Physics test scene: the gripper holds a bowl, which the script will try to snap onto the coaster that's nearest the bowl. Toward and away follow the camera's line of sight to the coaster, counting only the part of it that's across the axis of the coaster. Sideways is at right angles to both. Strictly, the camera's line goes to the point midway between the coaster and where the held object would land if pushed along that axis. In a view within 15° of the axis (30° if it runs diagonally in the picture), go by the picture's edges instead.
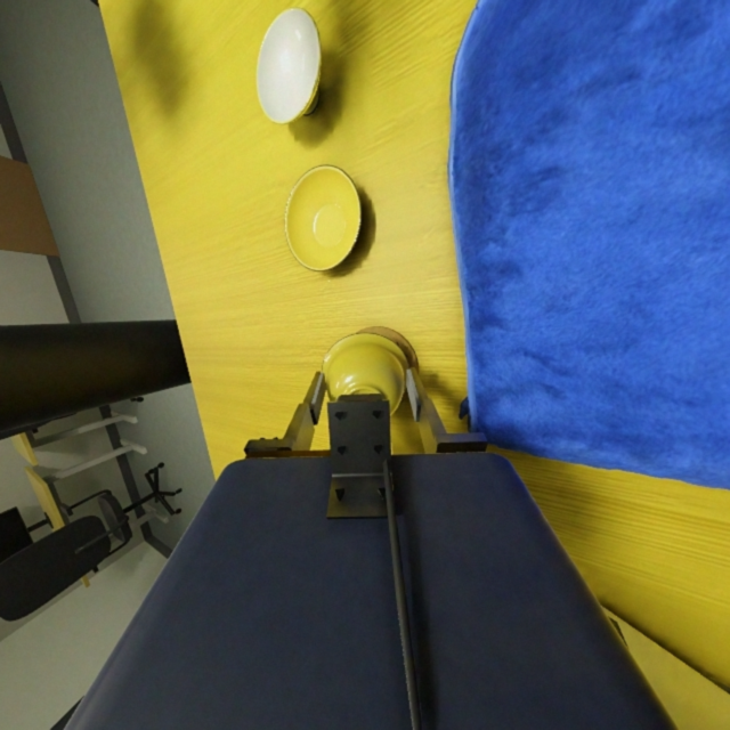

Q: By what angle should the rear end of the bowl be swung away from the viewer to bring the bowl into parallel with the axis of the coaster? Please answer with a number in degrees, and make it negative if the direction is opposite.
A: 16
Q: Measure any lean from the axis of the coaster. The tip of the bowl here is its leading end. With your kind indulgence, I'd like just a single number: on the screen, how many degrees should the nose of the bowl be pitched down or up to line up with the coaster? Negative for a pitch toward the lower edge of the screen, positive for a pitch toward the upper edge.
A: -22°
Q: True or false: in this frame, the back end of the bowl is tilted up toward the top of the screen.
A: False
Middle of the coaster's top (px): (376, 368)
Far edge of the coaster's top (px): (347, 386)
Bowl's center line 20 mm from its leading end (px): (365, 384)
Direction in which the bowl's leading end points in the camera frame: [0.02, -0.40, 0.92]
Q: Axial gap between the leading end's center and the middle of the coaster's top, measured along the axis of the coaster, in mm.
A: Unclear from this far: roughly 15 to 42 mm. A closer look would help.
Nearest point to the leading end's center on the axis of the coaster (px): (366, 374)
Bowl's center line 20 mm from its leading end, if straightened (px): (356, 380)
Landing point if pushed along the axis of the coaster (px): (375, 368)
